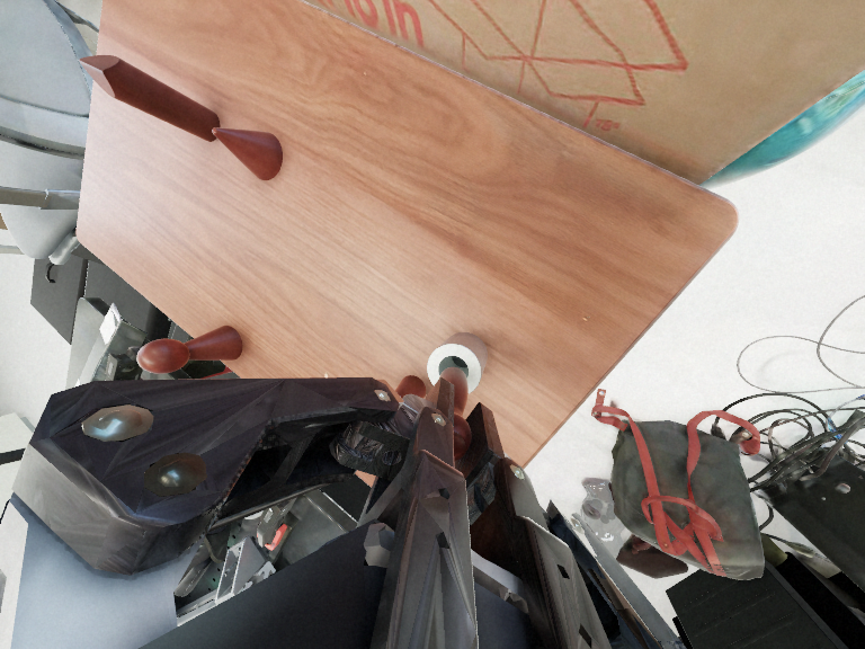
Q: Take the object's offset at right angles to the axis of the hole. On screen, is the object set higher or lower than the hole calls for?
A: lower

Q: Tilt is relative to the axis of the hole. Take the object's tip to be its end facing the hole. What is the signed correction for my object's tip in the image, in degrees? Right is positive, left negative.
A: 11°
